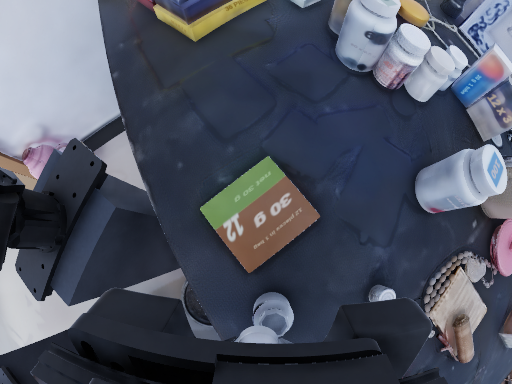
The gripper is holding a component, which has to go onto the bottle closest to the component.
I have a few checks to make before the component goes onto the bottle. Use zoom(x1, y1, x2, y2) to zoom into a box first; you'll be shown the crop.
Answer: zoom(210, 270, 320, 380)
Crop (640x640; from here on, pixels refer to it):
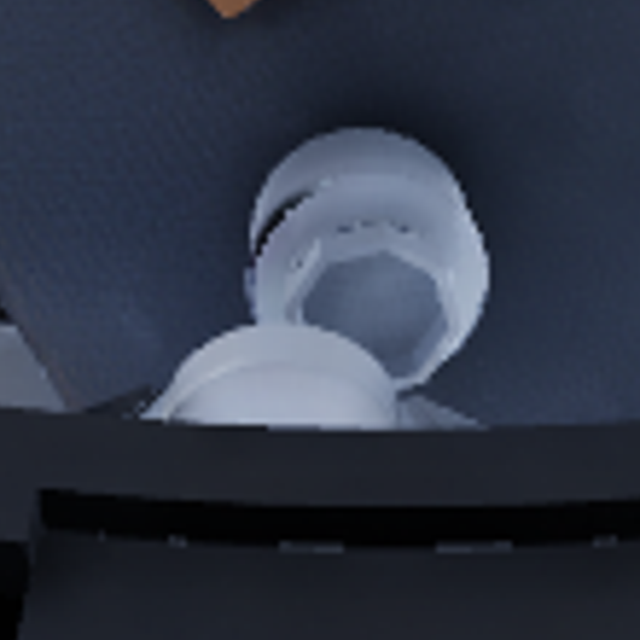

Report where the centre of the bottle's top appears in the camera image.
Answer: (373, 320)

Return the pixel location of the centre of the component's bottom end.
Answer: (282, 419)

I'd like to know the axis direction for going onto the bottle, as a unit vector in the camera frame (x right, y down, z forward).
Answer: [0.01, 0.18, 0.98]

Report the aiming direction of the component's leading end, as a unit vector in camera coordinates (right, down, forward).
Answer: [0.03, 0.11, 0.99]

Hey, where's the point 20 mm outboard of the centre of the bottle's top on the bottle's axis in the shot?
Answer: (384, 383)

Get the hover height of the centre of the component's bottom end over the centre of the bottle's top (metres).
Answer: 0.0143

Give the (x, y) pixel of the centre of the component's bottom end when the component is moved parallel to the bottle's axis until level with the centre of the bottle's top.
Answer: (282, 372)

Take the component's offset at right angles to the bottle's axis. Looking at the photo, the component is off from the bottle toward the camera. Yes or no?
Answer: No

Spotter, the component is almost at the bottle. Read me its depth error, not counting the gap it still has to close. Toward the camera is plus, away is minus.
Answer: -6.2 mm

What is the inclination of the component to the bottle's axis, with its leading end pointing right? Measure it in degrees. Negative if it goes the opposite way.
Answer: 2

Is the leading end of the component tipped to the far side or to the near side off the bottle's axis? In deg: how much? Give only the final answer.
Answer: 4° to the near side

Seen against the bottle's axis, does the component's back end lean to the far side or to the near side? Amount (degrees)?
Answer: 4° to the far side

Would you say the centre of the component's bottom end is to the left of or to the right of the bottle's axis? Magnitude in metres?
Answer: 0.0116 m left

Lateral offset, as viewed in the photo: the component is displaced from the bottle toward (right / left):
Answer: Left
